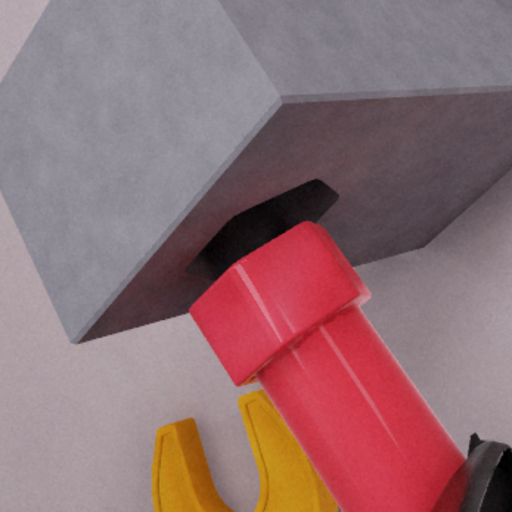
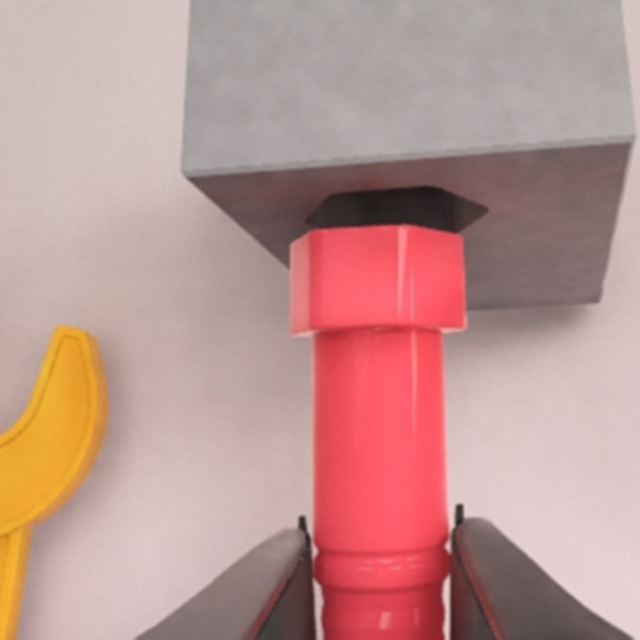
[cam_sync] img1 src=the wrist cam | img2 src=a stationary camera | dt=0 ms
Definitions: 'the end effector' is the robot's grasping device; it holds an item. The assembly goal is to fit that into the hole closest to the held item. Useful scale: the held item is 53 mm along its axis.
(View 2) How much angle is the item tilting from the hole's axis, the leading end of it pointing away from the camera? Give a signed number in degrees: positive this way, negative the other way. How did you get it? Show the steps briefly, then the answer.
If it were straight, the item would be seen about 74° from end-on
It's seen about 81° from end-on
Its tail end leans 81 - 74 = 7° farther from the camera, so its leading end points closer to the camera
Final answer: -7
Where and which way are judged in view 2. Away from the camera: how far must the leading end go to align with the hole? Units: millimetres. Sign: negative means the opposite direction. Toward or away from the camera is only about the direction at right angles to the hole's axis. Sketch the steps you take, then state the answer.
View 2: leading end at (375,239), hole at (396,216)
View 1: leading end at (257,266), hole at (265,232)
Let g be the gap along the axis, d the offset away from view 2's camera, and s the offset to the right in view 2
s ≈ -2.6 mm
In view 2 it looks 2.7 mm out along the axis: 0.95 g + 0.3 d = 2.7
In view 1 it looks -3.0 mm across the axis (right is positive): 0.52 d + 0.85 s = -3.0
Solving: g = 3.3 mm, d = -1.5 mm
Final answer: 1.5
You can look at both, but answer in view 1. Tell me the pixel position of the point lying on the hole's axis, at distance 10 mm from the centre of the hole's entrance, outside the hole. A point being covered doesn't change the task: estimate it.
(304,298)
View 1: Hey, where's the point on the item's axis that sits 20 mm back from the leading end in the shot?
(350,404)
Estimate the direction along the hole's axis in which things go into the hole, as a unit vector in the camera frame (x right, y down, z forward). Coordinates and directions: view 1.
[-0.51, -0.76, 0.42]
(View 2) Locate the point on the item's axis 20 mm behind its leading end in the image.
(379,412)
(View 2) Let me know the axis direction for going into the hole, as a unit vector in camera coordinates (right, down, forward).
[-0.03, -0.95, 0.32]
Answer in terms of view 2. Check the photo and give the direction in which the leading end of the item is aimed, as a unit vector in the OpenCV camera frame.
[-0.03, -0.98, 0.21]
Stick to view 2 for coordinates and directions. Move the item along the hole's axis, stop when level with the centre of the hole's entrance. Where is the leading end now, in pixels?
(375,212)
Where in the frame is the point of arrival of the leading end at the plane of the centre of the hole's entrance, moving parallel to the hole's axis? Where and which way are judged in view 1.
(244,244)
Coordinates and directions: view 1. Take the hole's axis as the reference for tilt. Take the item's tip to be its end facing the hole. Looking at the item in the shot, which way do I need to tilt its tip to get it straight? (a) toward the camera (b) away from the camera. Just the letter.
b
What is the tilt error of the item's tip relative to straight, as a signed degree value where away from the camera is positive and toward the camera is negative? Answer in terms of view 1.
-6°
